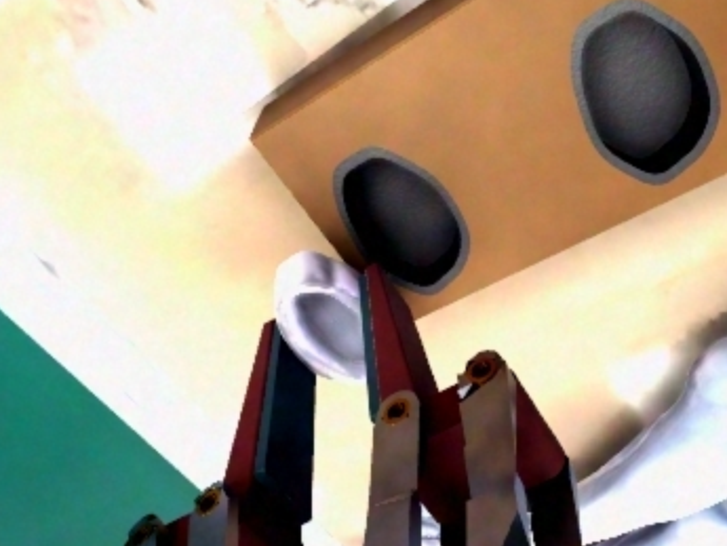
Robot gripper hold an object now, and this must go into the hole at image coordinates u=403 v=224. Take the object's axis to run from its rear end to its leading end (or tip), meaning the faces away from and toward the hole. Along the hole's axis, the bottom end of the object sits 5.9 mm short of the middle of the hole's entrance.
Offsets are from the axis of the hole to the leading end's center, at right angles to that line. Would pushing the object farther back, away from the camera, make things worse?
Yes
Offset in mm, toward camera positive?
-26.6 mm
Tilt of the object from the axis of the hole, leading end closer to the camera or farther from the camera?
Closer
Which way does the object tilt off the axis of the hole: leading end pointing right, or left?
Left
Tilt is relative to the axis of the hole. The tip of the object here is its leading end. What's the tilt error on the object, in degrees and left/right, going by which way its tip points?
8° left
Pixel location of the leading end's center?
(333,303)
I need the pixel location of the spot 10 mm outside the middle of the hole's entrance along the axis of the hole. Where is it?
(404,242)
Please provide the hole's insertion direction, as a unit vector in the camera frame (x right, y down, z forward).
[0.06, -0.46, 0.89]
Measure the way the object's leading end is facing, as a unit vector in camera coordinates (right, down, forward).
[-0.09, -0.50, 0.86]
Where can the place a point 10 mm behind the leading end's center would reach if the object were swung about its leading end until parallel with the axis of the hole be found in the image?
(331,324)
